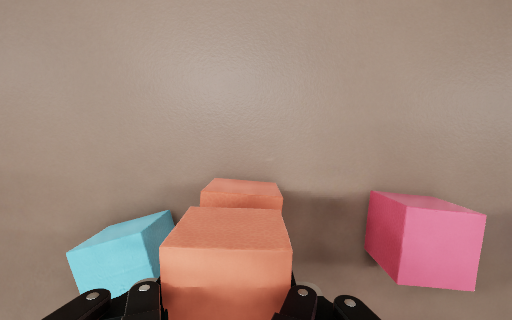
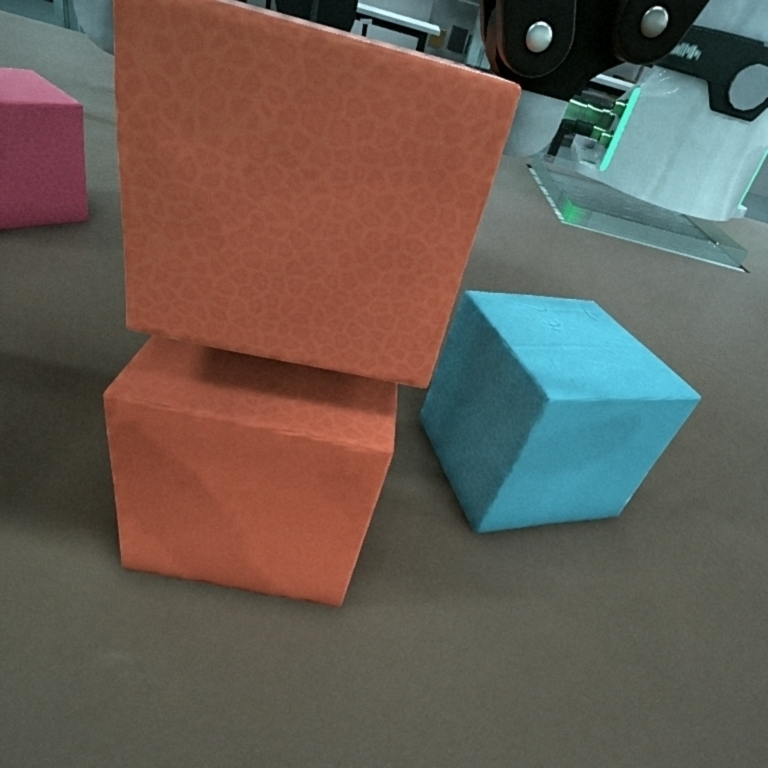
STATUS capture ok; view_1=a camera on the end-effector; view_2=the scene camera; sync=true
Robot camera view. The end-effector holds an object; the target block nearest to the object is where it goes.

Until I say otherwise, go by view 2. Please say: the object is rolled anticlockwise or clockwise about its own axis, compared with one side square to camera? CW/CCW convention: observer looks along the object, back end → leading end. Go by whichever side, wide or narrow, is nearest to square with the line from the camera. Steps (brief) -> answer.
Across its leading end, its midline runs from (168, 276) to (416, 326)
Square to the camera, that would run from (167, 278) to (416, 324)
So it's rolled about 2° clockwise
Answer: Clockwise
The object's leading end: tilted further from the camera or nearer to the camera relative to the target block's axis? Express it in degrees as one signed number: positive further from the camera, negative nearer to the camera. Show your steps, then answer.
Leading end at (296, 302)
50 mm back along its center line: (333, 77)
If it were straight, that would be at (332, 79)
The difference has a component of 2.4 px further from the camera
At about 0.79 px/mm, that's 2.4 / 0.79 = 3.0 mm
Its back end leans asin(3.0 / 50) = 3° that way, so its leading end points nearer to the camera
Answer: -3
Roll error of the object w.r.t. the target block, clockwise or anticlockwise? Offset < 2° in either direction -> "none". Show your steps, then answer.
Across its leading end, its midline runs from (168, 276) to (416, 326)
Matched to the target block, that would run from (172, 272) to (416, 330)
So it's rolled about 5° anticlockwise
Answer: Anticlockwise
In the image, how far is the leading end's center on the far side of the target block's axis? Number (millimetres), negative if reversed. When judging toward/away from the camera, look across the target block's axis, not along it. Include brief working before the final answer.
View 2: leading end at (296, 302), target block at (285, 342)
View 1: leading end at (235, 247), target block at (237, 236)
Let g be the gap along the axis, d the offset away from view 2's camera, and s the offset to the right in view 2
s ≈ 1.2 mm
In view 2 it looks 10.4 mm out along the axis: 0.83 g + 0.55 d = 10.4
In view 1 it looks 8.1 mm out along the axis: 0.38 g + 0.9 d + 0.21 s = 8.1
Solving: g = 9.4 mm, d = 4.8 mm
Answer: 4.8
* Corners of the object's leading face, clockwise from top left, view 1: (190, 205), (280, 207), (278, 287), (191, 286)
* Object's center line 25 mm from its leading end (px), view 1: (231, 268)
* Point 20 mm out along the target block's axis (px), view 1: (235, 247)
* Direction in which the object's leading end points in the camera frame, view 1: [0.00, -0.14, 0.99]
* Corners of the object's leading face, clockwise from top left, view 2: (200, 236), (408, 280), (427, 391), (121, 335)
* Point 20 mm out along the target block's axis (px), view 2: (296, 270)
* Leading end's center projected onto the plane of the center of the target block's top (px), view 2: (291, 333)
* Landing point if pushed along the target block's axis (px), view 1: (236, 242)
